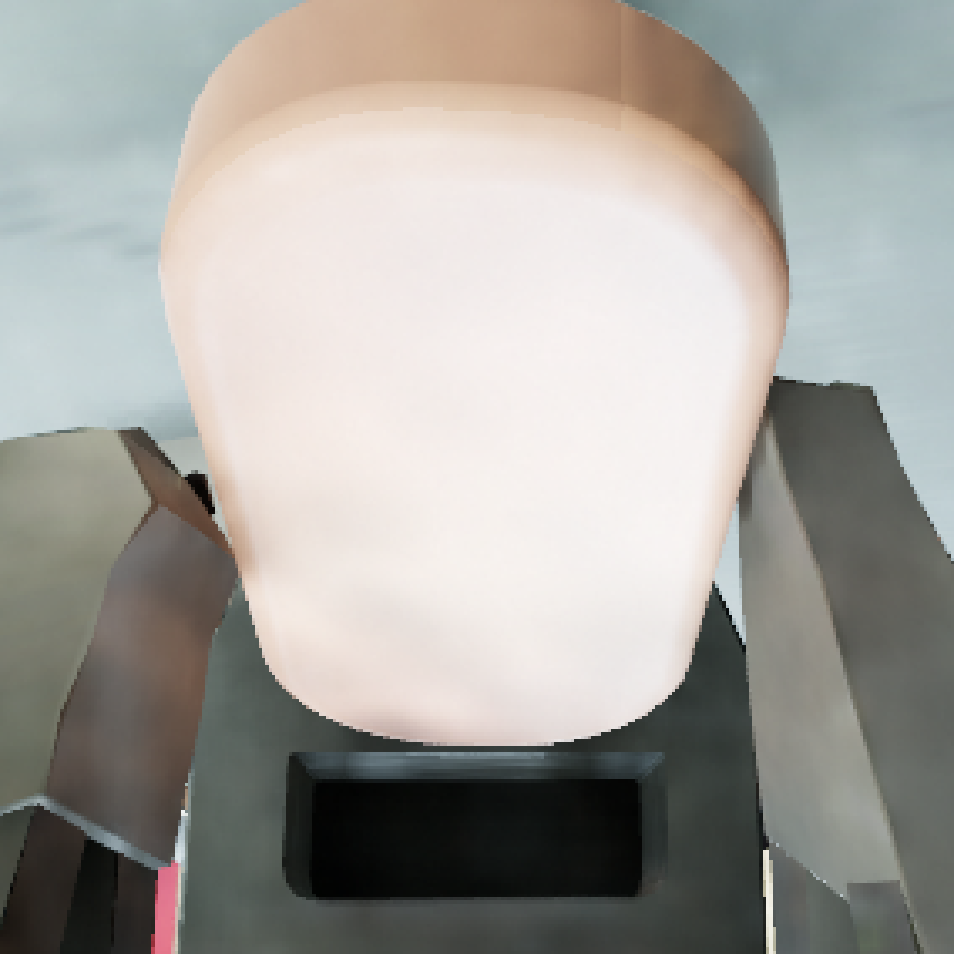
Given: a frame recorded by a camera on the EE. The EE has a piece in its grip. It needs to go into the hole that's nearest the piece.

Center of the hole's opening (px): (478,824)
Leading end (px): (479,697)
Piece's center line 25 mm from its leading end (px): (480,544)
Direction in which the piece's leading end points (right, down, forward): [-0.07, 0.54, 0.84]

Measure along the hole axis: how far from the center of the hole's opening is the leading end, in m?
Unclear when looking along the axis: probably 0.0090 to 0.0230 m. A side view would help.
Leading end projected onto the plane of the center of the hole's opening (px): (479,720)
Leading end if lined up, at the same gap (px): (478,811)
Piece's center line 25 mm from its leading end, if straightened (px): (480,632)

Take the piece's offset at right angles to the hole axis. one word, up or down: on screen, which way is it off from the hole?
up

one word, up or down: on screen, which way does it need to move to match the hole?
down

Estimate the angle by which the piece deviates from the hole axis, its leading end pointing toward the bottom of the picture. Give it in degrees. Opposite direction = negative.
16

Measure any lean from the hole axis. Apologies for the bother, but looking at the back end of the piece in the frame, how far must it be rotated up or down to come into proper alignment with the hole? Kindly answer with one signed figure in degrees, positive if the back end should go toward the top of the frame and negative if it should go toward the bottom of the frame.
-16°

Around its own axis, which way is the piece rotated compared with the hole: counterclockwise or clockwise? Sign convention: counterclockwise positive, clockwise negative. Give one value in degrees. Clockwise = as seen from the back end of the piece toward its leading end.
-2

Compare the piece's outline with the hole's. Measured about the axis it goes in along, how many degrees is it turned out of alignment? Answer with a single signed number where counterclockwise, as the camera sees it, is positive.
-2 degrees
